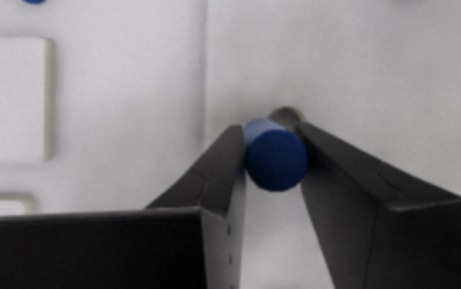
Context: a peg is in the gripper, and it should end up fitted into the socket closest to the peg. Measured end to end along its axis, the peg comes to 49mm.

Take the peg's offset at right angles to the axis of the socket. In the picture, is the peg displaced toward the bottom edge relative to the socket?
Yes
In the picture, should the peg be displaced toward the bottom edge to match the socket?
No
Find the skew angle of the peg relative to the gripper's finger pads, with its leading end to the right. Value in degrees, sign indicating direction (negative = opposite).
1
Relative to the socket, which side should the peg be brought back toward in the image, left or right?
Right
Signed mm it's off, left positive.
9.7 mm
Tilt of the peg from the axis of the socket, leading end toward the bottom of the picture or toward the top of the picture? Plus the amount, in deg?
up, 1°
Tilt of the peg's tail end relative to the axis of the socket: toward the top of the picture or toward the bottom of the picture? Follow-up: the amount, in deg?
down, 1°
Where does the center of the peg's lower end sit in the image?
(261, 138)
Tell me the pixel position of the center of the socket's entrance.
(286, 128)
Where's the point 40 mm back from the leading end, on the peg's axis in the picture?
(273, 155)
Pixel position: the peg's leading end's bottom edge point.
(261, 159)
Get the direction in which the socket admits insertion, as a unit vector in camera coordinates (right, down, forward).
[0.00, -0.03, 1.00]
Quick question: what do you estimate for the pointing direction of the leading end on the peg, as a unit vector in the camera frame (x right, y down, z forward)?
[0.00, -0.05, 1.00]
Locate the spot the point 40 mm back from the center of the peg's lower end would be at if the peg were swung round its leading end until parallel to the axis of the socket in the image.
(273, 152)
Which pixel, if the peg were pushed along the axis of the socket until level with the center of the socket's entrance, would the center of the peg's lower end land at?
(261, 138)
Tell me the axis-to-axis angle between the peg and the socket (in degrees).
1°
